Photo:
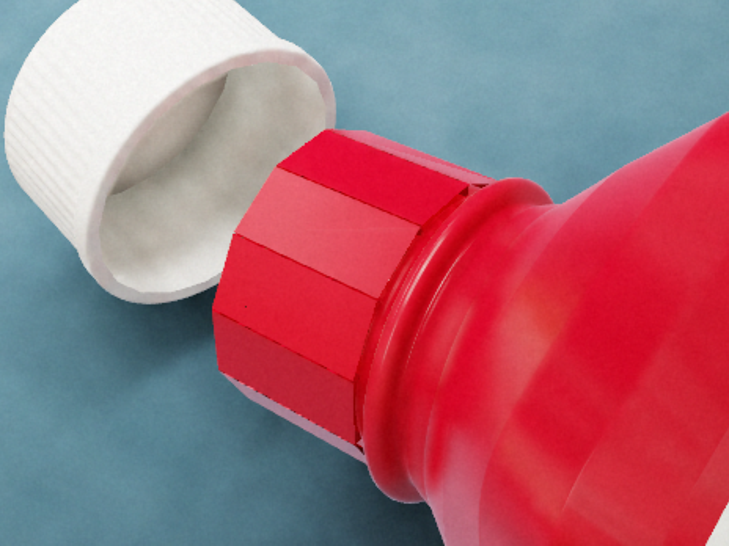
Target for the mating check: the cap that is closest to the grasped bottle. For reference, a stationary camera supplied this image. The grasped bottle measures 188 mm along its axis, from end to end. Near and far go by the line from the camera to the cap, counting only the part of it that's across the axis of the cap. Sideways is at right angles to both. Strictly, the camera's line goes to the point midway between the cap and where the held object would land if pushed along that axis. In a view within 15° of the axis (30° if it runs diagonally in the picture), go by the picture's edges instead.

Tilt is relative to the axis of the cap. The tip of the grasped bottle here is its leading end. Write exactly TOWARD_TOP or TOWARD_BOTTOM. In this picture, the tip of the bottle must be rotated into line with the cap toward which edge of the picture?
TOWARD_TOP

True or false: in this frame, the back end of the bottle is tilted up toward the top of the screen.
True

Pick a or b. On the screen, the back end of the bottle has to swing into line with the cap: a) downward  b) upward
a

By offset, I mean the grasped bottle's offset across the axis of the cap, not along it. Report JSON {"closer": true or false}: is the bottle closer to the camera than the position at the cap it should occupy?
{"closer": true}
